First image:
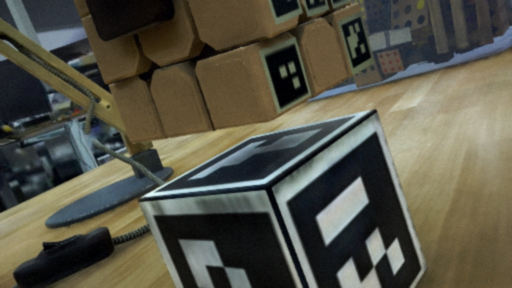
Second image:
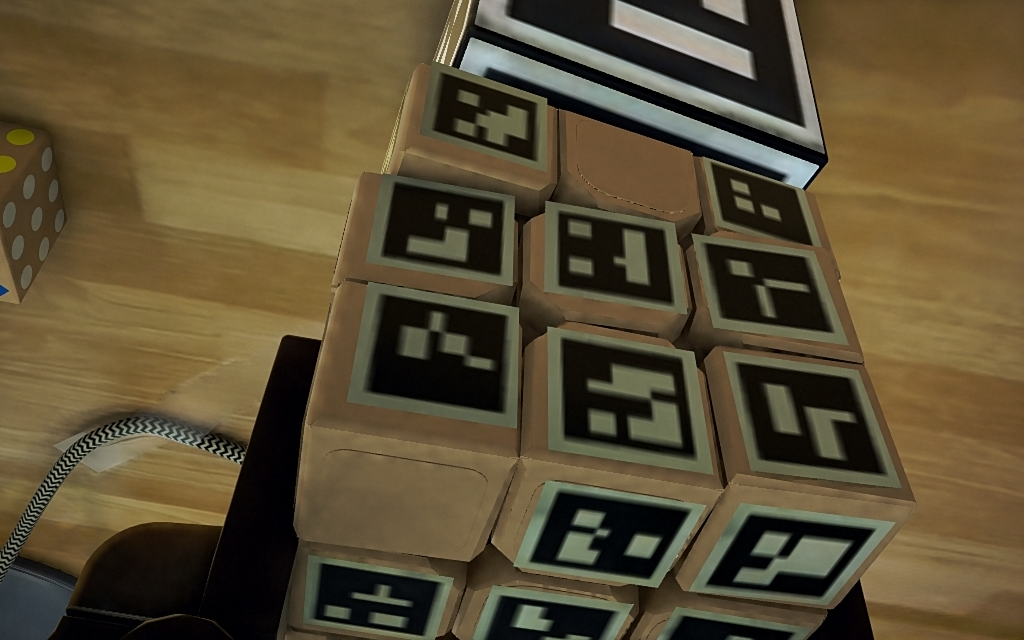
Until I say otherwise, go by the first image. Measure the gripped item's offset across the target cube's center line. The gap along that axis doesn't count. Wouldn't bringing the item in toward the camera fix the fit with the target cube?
Yes
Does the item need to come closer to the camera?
Yes.
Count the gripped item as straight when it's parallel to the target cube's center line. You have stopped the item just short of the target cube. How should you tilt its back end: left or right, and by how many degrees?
Left, 3°
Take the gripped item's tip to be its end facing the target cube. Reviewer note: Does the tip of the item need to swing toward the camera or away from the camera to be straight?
The tip needs to swing 3° toward the camera.
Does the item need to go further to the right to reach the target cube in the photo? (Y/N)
N
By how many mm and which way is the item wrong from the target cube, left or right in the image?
5 mm right
